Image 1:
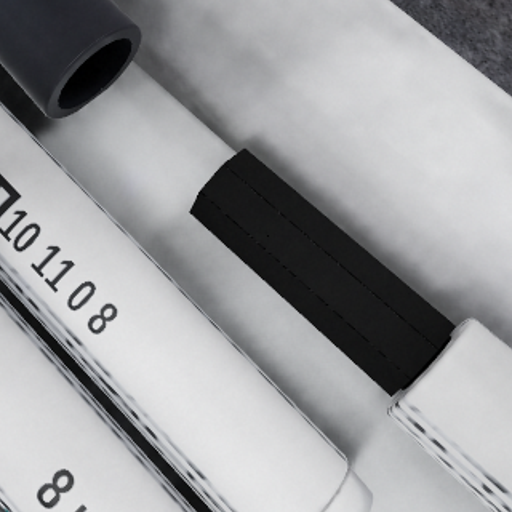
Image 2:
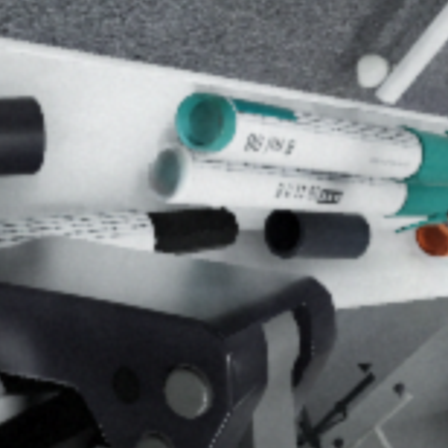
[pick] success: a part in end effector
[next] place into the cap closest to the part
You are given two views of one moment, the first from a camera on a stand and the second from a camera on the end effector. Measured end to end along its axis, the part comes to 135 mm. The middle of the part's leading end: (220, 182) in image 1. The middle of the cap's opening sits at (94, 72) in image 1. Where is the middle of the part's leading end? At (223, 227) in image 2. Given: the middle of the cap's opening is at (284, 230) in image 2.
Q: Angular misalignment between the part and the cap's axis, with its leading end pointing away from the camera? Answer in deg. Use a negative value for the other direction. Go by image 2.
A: 3

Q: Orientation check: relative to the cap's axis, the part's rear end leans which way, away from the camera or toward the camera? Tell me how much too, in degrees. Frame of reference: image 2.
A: Toward, 3°

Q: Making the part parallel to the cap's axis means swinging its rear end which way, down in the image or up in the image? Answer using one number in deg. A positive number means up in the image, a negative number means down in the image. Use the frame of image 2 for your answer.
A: 7

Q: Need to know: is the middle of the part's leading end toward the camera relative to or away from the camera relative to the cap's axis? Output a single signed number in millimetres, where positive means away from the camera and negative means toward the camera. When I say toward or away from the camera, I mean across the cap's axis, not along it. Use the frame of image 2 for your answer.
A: 5.0
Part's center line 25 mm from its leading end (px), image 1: (349, 295)
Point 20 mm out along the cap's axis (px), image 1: (180, 164)
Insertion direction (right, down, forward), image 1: [-0.66, -0.71, 0.25]
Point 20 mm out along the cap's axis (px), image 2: (245, 227)
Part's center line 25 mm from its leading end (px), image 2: (168, 233)
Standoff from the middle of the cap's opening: 25.5 mm
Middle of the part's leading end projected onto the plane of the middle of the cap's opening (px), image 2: (274, 231)
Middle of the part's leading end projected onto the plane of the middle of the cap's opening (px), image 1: (111, 68)

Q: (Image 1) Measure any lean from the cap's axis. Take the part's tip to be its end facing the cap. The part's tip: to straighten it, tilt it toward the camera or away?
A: Toward, by 6°.

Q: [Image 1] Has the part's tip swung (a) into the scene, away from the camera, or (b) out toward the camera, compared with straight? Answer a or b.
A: a
